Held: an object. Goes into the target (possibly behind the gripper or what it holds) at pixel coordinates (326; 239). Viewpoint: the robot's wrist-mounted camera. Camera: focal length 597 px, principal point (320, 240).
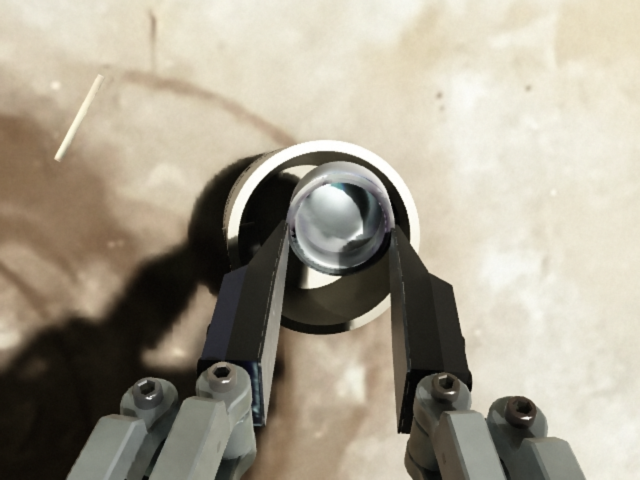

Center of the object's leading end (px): (339, 209)
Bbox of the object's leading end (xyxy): [290, 160, 389, 256]
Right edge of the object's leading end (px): (390, 212)
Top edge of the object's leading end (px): (339, 160)
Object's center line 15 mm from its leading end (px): (338, 226)
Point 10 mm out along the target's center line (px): (333, 243)
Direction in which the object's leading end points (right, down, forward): [0.05, -0.35, 0.93]
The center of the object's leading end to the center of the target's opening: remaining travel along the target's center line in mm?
Can't tell exactly from nearly end-on: about 2 to 22 mm. A look from the side would settle it.
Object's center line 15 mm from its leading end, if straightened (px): (351, 213)
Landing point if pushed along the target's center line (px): (333, 207)
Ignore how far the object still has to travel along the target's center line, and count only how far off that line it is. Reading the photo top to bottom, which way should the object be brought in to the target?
Toward the bottom
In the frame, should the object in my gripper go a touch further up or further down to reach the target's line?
down
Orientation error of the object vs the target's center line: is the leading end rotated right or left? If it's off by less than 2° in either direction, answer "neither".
Right
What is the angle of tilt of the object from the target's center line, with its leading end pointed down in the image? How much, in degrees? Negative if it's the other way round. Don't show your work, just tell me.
-13
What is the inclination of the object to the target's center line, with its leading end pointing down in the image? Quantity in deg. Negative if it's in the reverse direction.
-13
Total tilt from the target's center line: 19°
